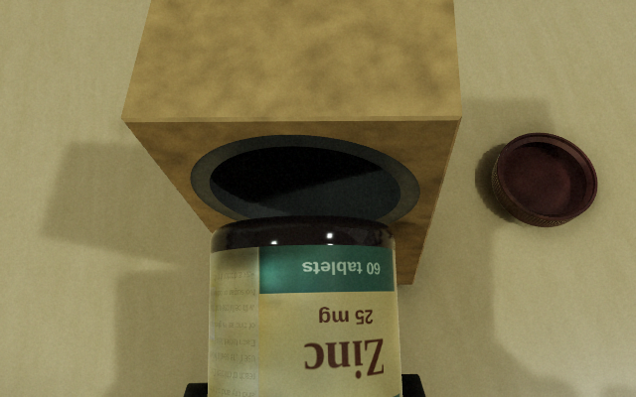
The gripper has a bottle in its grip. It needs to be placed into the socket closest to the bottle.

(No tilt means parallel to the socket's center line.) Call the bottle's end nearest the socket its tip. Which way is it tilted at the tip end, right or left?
left
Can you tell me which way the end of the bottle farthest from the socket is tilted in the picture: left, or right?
Right
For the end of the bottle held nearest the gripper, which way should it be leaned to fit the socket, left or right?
left
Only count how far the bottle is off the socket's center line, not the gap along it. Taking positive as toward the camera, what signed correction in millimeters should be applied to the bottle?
+7 mm
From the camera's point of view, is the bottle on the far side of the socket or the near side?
The far side
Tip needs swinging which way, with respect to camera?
Away from the camera.
